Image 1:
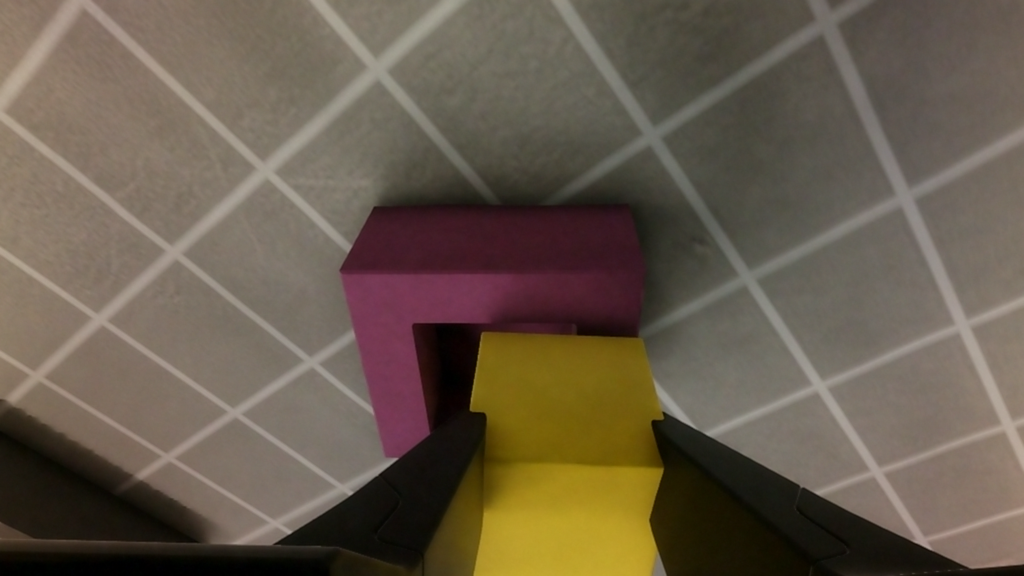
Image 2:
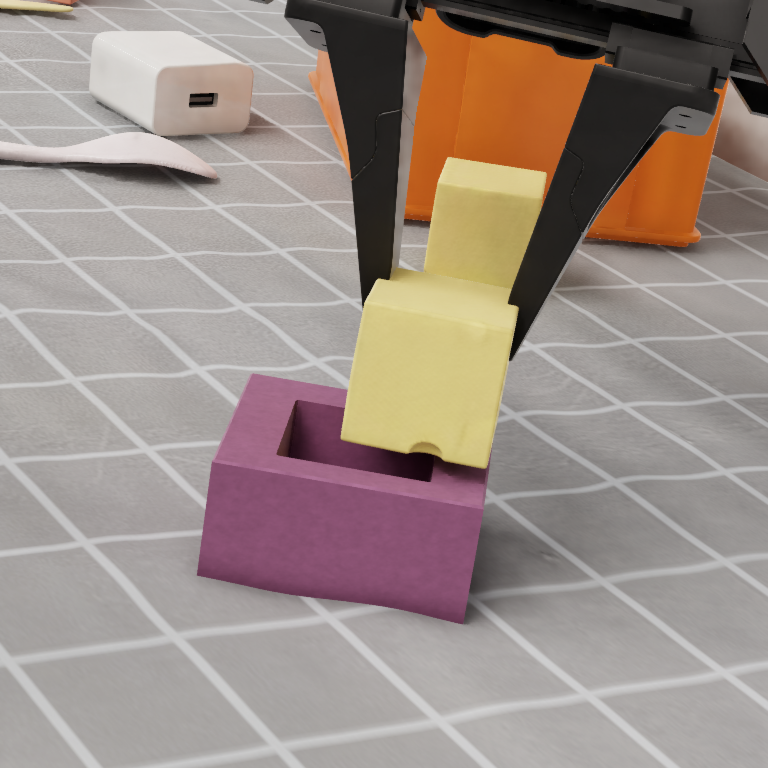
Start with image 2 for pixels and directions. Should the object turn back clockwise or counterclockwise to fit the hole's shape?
counterclockwise
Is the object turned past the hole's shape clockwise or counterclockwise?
clockwise
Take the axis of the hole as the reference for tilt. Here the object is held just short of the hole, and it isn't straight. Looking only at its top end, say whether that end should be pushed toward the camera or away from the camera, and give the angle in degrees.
Toward the camera, 3.8°
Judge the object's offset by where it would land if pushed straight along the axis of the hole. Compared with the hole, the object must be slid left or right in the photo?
Left
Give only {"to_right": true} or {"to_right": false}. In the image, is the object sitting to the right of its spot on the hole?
{"to_right": true}
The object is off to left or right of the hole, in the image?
Right
